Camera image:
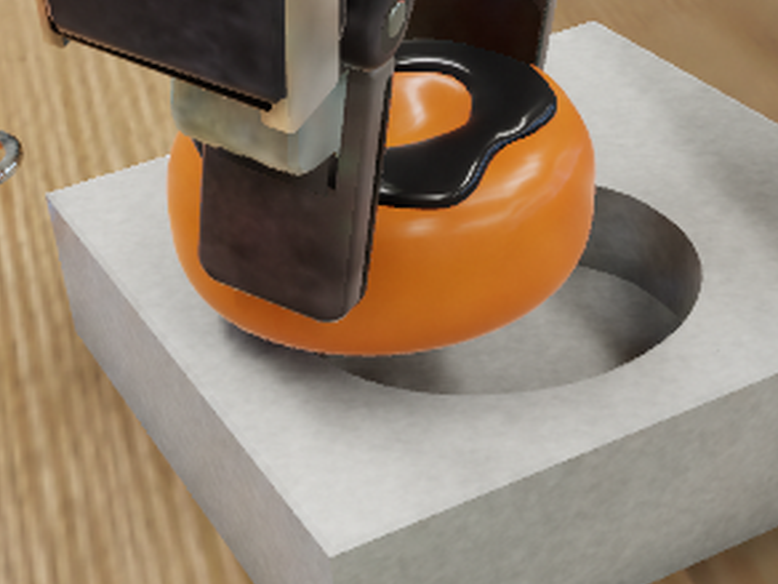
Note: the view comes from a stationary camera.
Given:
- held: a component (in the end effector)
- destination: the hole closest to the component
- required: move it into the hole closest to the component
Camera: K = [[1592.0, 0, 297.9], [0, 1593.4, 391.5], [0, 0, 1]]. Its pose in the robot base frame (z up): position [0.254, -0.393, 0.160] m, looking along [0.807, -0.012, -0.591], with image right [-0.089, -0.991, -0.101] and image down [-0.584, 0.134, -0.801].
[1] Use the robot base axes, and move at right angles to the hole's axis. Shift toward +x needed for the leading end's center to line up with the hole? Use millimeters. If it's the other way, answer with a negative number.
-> -1

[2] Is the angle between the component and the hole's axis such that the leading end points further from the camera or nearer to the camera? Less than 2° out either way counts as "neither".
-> neither

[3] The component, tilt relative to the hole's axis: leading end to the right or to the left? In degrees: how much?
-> Left, 2°

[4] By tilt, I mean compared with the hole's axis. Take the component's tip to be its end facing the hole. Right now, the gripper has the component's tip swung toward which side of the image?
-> Left

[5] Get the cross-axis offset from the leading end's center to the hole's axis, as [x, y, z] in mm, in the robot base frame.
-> [-1.2, -15.6, 0.0]

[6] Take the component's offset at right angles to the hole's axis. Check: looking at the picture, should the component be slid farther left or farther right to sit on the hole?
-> Farther right

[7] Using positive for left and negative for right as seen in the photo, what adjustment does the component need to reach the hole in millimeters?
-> -16 mm

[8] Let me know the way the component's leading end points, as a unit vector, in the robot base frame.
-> [0.01, 0.03, -1.00]

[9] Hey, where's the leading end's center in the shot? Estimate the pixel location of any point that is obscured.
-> (383, 258)

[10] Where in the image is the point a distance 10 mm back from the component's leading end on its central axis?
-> (380, 200)

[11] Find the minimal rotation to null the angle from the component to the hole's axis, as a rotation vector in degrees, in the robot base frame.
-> [-2, 1, 0]

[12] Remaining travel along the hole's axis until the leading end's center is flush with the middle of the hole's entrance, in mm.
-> 5 mm

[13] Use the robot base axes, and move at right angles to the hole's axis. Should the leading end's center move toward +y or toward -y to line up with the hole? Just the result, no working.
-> -y

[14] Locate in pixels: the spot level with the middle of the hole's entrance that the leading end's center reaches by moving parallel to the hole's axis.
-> (385, 284)

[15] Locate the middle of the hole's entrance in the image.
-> (488, 274)
